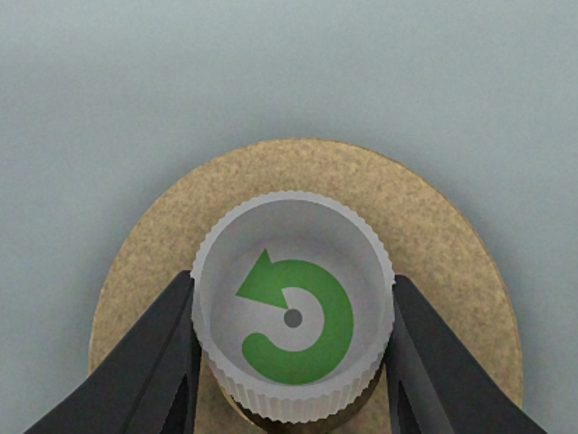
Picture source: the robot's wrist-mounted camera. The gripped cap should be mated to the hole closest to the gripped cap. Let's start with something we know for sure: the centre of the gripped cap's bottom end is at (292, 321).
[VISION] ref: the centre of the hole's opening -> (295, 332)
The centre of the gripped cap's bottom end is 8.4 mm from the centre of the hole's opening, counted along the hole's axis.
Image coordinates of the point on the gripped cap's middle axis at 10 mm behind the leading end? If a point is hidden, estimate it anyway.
(292, 300)
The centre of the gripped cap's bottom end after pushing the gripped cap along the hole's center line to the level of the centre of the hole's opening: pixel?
(297, 331)
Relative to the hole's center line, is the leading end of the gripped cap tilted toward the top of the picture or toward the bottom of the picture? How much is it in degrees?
Down, 7°
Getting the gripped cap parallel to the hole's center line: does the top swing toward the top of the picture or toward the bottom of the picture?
Down
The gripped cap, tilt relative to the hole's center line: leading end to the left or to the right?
Left
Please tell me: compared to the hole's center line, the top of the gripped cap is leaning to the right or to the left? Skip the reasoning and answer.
Right
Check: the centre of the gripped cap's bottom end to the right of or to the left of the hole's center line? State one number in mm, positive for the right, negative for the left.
0.3
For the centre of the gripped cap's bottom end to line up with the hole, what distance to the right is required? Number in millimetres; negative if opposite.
-0.3
